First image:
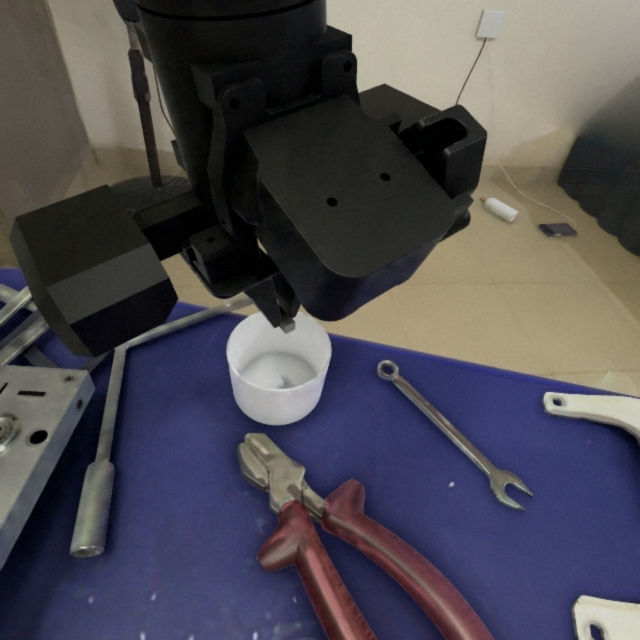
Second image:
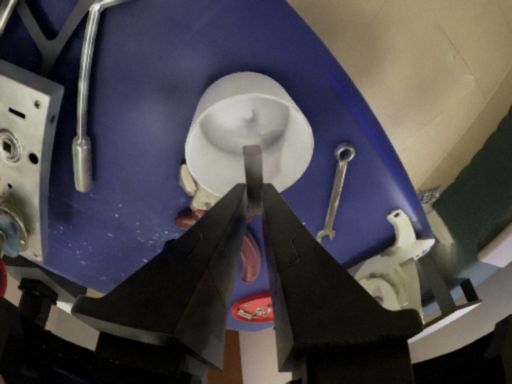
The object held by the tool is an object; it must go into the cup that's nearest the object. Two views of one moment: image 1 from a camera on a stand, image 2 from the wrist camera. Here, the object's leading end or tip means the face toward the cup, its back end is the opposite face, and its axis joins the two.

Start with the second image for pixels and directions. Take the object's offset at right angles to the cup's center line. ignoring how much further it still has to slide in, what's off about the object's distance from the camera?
it's too close
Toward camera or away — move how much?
5.4 mm away from the camera.
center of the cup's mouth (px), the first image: (280, 346)
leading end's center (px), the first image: (275, 315)
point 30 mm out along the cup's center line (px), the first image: (280, 313)
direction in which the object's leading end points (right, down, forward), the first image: [-0.08, 0.70, 0.71]
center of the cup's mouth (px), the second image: (250, 155)
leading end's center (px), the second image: (253, 177)
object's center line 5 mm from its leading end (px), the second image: (254, 185)
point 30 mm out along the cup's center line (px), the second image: (256, 196)
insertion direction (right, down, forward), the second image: [-0.10, -0.69, 0.72]
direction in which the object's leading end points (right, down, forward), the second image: [-0.11, -0.67, 0.73]
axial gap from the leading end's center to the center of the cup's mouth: 2.41 cm
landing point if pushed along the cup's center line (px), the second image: (248, 146)
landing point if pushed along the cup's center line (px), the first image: (274, 341)
